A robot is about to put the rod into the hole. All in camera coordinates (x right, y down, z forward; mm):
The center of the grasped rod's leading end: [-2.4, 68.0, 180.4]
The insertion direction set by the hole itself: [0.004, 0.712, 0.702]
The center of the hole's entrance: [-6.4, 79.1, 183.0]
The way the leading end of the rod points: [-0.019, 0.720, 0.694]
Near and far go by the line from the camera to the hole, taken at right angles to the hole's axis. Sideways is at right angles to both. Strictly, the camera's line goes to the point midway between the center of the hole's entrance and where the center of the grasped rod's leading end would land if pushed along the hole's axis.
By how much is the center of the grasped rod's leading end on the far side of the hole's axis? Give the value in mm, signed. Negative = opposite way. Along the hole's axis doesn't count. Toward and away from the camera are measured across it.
5.7
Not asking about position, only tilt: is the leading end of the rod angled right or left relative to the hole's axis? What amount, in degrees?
left, 1 degree
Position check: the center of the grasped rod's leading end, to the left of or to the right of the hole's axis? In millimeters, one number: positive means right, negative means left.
4.5
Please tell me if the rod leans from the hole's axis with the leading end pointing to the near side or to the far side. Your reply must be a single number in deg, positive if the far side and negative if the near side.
-1
